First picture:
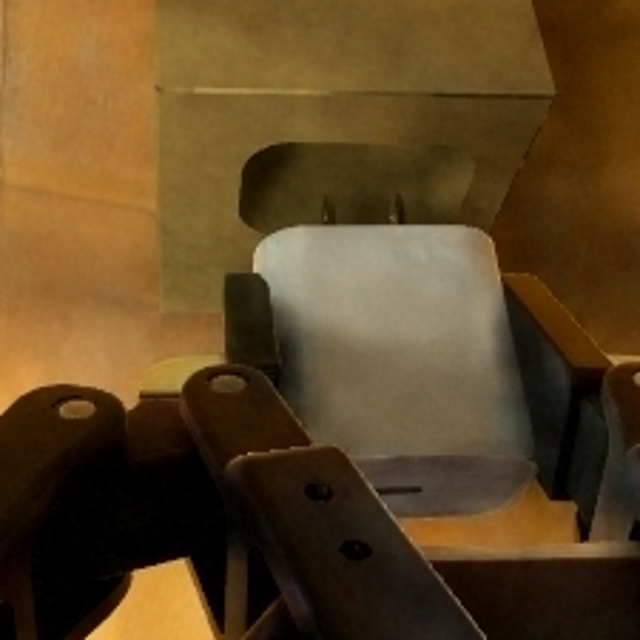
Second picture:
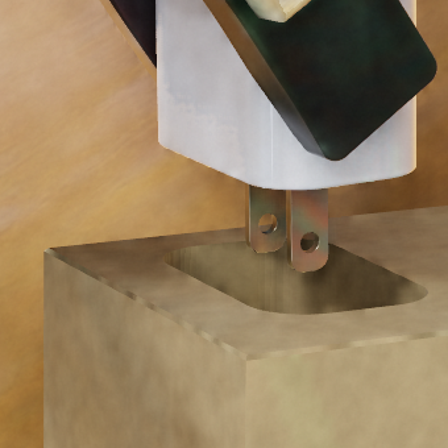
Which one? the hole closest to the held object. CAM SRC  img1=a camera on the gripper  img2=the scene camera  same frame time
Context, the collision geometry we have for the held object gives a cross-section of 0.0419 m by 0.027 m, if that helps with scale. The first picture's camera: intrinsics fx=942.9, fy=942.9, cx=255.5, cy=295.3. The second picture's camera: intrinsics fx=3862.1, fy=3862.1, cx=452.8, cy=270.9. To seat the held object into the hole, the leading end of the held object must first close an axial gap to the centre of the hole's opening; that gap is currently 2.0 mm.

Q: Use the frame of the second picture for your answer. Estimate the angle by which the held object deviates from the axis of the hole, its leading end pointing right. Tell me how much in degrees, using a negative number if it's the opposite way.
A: 1

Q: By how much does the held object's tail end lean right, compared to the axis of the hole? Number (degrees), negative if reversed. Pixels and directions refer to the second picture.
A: -1

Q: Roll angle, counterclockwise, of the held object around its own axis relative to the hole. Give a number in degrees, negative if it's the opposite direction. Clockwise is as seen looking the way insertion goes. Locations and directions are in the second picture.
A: 2

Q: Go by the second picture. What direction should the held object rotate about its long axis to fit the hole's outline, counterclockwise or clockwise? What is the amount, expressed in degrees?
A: Clockwise, 2 degrees

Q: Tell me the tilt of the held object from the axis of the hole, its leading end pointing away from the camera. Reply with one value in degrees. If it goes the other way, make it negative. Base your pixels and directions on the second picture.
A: 1
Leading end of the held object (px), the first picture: [360, 199]
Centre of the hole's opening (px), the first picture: [353, 192]
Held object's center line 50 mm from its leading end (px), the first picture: [390, 444]
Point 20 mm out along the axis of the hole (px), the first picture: [364, 282]
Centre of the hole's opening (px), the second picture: [293, 274]
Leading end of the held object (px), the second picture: [286, 260]
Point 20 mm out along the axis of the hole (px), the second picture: [295, 143]
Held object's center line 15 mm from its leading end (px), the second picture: [285, 162]
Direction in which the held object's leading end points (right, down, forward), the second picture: [0.00, 0.96, 0.27]
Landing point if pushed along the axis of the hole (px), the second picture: [286, 273]
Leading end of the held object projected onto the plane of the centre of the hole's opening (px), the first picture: [359, 190]
